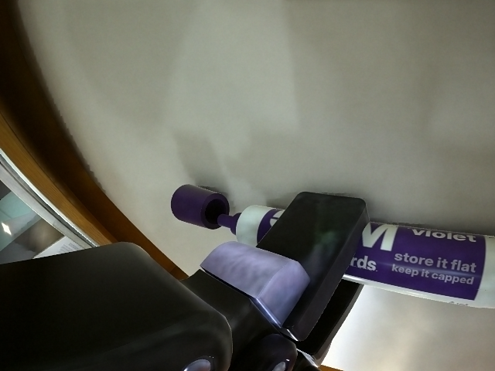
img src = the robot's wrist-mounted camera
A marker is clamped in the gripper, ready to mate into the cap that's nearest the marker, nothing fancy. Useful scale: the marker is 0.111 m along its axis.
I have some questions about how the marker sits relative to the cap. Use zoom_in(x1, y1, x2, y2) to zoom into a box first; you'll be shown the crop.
zoom_in(180, 150, 280, 250)
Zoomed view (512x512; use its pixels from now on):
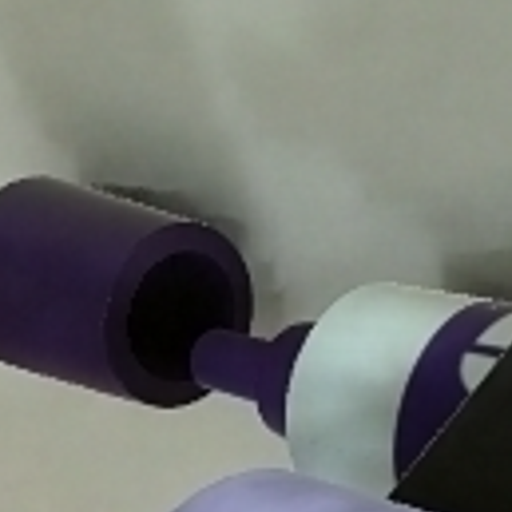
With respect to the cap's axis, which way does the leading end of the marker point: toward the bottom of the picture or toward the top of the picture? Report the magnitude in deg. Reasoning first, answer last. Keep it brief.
Leading end at (198, 354)
20 mm back along its center line: (378, 400)
If it were straight, that would be at (374, 410)
The difference has a component of 10.8 px toward the top of the picture
At about 14.05 px/mm, that's 10.8 / 14.05 = 0.8 mm
Its rear end leans asin(0.8 / 20) = 2° that way, so its leading end points toward the bottom of the picture
So: Down, 2°
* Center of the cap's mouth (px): (183, 317)
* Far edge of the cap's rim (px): (231, 332)
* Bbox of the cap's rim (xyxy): [128, 250, 234, 382]
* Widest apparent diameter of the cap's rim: 134 px
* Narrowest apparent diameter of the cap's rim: 103 px
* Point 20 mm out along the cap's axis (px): (353, 366)
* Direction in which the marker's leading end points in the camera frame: [-0.72, -0.07, 0.69]
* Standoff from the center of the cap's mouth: 2.5 mm
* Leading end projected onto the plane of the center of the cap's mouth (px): (180, 348)
